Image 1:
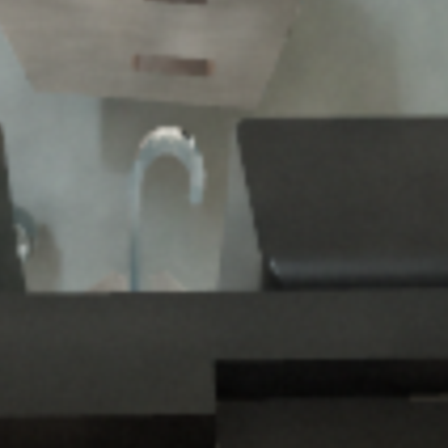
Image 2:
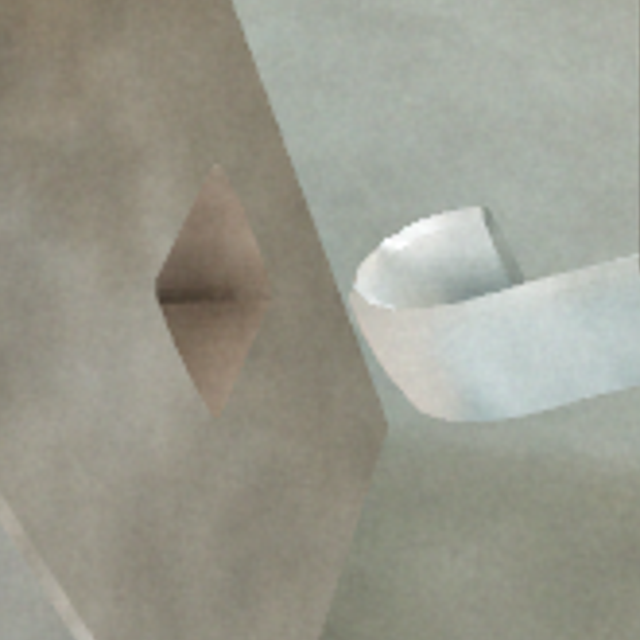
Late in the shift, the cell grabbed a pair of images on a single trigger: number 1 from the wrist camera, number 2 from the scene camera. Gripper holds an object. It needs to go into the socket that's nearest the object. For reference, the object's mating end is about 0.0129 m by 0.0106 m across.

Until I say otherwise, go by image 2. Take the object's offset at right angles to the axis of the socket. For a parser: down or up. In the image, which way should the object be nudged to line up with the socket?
up
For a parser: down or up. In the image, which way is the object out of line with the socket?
down
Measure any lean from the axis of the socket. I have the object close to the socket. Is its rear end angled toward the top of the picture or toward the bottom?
Top
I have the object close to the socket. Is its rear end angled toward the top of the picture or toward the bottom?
Top
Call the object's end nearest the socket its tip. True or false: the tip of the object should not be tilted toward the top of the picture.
False
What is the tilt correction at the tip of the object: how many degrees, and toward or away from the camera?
3° toward the camera
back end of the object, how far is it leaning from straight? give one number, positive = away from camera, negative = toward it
-3°
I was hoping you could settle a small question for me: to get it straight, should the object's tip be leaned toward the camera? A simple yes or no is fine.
Yes
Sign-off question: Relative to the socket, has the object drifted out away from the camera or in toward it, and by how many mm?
Out away from the camera, 3.0 mm
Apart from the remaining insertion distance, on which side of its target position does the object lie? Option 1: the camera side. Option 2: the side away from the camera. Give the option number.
2
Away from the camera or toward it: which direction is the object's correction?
Toward the camera.
